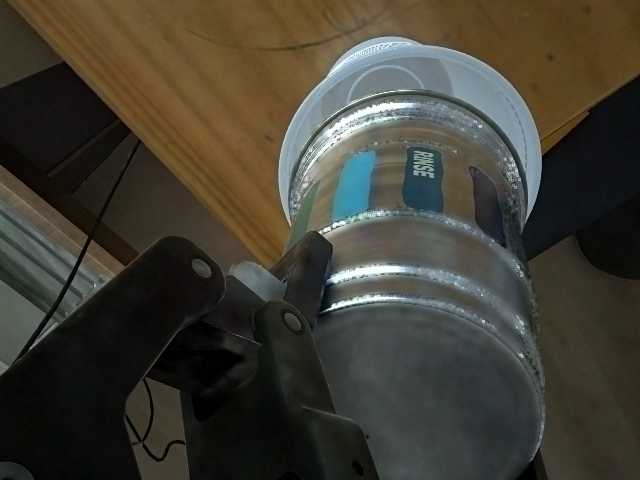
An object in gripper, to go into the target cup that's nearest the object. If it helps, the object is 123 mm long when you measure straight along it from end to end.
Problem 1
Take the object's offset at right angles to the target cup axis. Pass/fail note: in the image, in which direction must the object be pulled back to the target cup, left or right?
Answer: Right
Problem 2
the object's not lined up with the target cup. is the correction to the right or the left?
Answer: to the right
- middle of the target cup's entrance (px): [408, 181]
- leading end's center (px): [404, 206]
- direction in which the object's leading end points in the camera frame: [0.14, -0.45, 0.88]
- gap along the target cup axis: 26.9 mm
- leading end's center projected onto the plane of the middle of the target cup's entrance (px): [398, 182]
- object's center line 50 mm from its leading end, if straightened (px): [419, 265]
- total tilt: 6.4°
